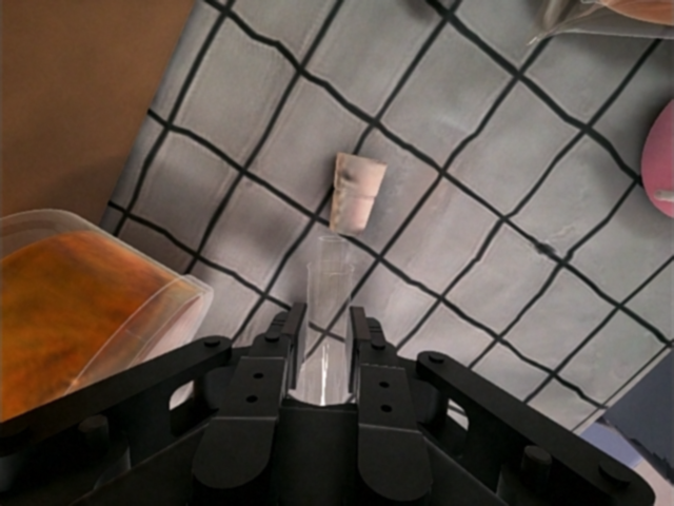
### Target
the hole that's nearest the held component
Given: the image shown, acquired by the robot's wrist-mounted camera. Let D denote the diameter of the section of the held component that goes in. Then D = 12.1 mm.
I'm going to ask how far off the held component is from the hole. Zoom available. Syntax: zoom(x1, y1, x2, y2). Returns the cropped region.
zoom(260, 210, 390, 340)
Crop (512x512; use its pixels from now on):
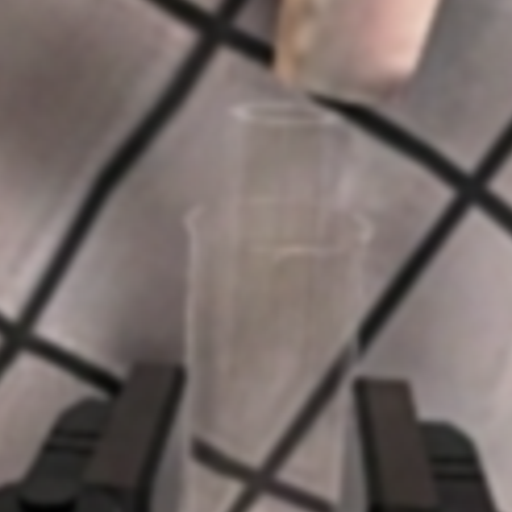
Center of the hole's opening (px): (338, 86)
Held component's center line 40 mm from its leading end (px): (265, 451)
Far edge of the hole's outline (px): (339, 75)
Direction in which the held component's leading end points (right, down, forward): [0.06, -0.98, -0.21]
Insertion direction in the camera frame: [0.21, -0.94, -0.27]
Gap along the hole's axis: 3.7 mm
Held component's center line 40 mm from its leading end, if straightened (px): (215, 434)
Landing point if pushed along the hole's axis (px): (293, 82)
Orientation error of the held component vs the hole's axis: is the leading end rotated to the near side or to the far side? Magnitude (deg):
Far side, 3°
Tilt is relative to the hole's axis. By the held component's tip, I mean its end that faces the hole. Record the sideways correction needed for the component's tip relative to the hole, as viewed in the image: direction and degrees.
Right, 9°
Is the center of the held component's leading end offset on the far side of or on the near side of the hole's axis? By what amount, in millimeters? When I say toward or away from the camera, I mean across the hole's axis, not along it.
Unclear from this view: probably between 8.0 mm to the near side and 2.0 mm to the far side. A closer look or another angle would help.
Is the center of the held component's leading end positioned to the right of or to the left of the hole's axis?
Left
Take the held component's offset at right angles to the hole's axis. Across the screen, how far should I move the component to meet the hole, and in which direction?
5.0 mm to the right
